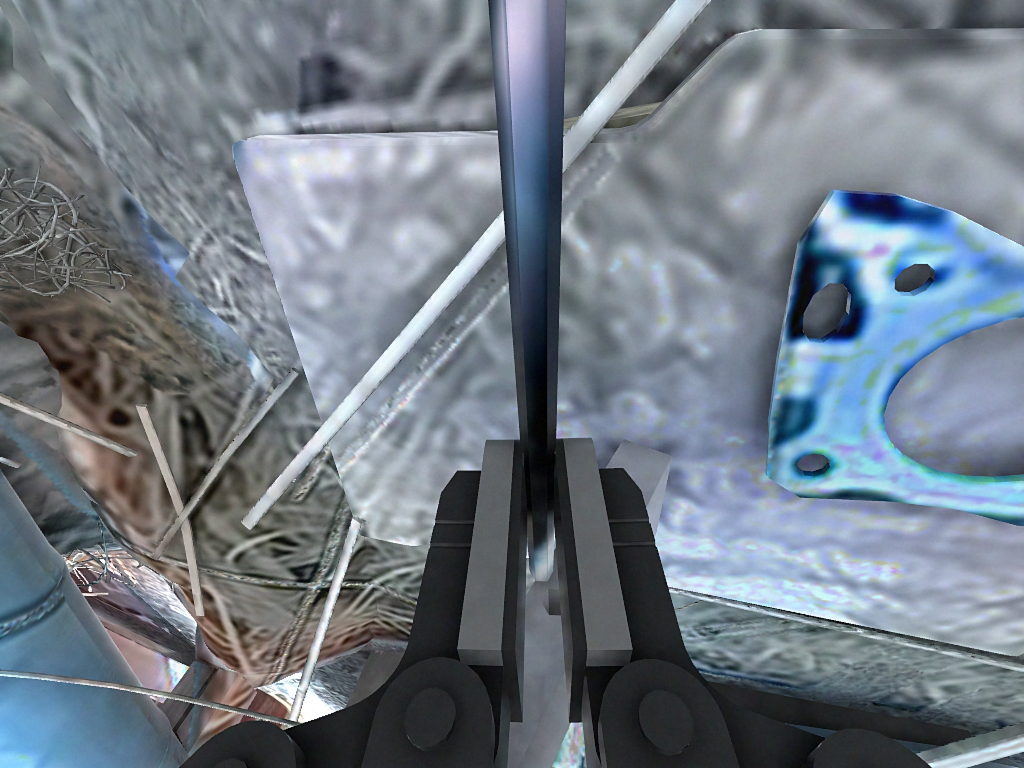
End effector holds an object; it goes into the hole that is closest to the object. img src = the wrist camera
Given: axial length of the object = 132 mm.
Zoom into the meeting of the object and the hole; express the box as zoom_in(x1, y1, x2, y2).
zoom_in(460, 460, 650, 650)
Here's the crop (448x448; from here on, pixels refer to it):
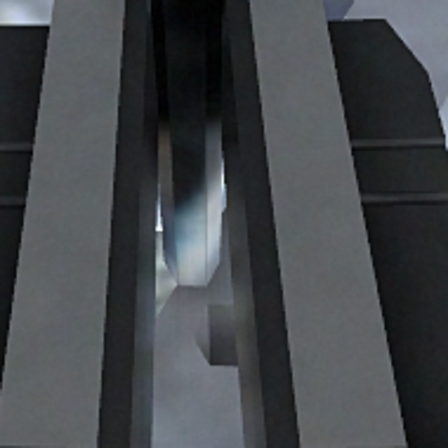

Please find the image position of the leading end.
(191, 261)

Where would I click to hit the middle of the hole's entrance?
(227, 335)

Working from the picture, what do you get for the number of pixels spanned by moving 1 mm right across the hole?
9.8

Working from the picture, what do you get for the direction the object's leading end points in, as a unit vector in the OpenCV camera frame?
[0.06, 0.69, 0.73]

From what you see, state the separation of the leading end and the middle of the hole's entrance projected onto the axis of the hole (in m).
0.0014

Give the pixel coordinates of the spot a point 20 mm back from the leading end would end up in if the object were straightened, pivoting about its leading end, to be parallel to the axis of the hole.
(187, 145)

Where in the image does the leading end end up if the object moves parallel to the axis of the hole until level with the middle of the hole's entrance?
(192, 268)

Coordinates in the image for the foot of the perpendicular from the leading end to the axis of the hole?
(227, 327)

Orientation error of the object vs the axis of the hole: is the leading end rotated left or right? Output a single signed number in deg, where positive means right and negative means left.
-1

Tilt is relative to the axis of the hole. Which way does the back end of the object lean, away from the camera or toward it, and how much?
Toward the camera, 10 degrees.

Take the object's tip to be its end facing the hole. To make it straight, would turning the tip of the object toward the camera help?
Yes

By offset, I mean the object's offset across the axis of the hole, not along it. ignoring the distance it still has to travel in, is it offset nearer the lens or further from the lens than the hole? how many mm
further from the lens, 7.3 mm

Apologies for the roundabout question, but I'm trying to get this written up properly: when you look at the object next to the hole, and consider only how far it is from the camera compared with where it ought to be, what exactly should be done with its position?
Move it closer to the camera

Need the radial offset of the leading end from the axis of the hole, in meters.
0.0081
